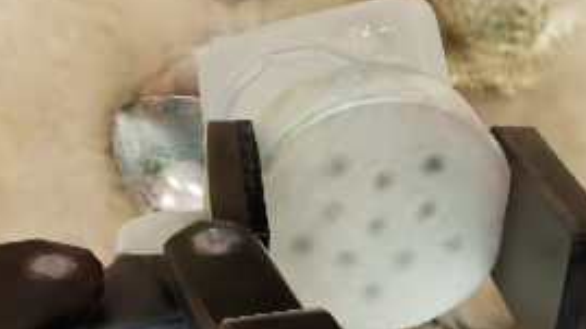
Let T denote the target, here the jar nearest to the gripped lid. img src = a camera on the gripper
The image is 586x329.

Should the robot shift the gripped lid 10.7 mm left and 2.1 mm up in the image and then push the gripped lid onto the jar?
No. Tilt the gripped lid's back end 15 degrees left and 13 degrees up in the image, pivoting on its leading end. Then make that move, and push it straight on.

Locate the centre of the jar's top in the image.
(303, 151)

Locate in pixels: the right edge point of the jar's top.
(408, 155)

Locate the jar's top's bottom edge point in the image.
(302, 252)

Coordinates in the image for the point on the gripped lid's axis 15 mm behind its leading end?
(377, 219)

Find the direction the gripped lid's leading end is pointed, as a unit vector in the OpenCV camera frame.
[-0.06, -0.40, 0.92]

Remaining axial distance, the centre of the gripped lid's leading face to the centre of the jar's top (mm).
Hard to tell from nearly end-on: probably 0 to 18 mm. A look from the side would help.

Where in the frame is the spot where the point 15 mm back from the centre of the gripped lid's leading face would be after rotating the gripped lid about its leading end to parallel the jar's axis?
(350, 197)

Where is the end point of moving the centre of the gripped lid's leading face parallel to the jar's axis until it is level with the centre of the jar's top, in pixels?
(366, 166)
